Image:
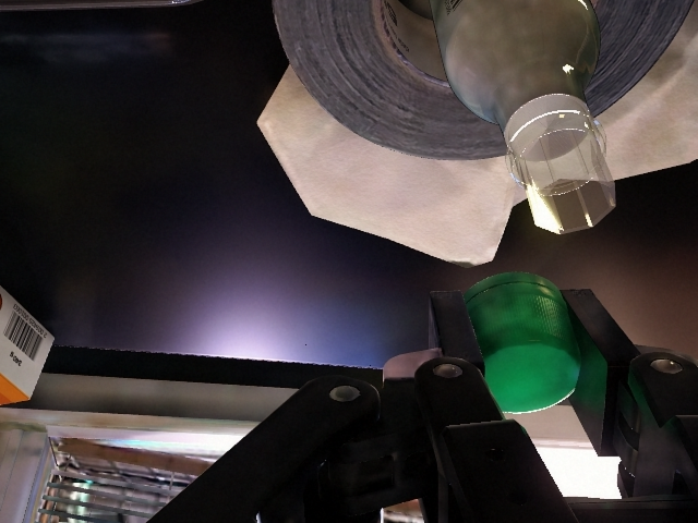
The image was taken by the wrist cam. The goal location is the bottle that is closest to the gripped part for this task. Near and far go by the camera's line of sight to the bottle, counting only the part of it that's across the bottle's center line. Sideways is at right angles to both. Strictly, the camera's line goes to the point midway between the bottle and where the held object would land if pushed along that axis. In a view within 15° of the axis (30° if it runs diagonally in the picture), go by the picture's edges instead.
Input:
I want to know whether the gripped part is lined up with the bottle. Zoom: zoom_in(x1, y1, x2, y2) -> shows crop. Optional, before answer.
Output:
zoom_in(318, 90, 698, 470)
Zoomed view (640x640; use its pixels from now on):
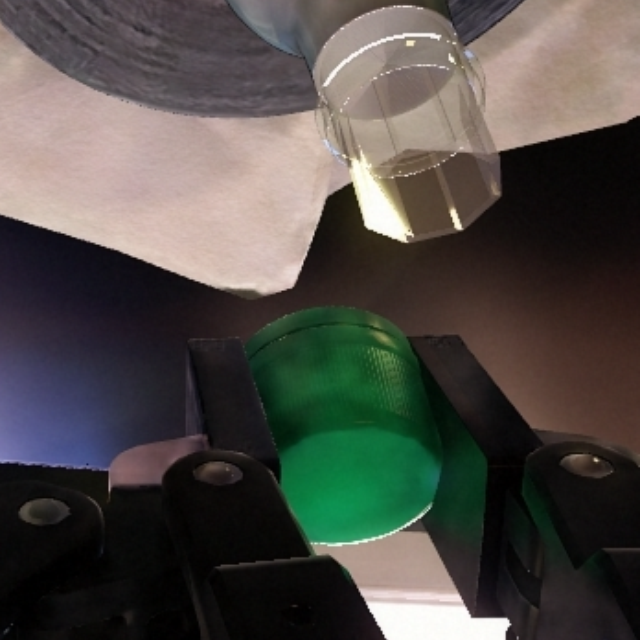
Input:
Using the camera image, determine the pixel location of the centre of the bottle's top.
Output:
(430,193)
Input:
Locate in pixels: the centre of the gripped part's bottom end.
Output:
(321,372)
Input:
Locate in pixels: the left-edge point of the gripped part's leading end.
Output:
(234,395)
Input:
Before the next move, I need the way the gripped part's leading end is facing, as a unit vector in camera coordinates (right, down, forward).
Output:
[0.02, -0.65, 0.76]
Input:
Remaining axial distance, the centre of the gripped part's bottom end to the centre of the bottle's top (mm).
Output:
22 mm
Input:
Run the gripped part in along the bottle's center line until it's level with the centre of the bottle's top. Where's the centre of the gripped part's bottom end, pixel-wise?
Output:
(294,255)
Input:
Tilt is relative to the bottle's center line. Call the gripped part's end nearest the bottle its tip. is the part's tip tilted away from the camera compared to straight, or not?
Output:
yes
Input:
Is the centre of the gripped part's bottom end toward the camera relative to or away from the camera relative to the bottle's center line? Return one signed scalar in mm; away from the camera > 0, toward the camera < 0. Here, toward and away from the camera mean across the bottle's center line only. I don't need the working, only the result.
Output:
5
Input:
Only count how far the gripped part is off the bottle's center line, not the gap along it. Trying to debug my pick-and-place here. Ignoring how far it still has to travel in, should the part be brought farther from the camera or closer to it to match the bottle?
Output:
Closer
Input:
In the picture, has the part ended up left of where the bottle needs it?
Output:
Yes
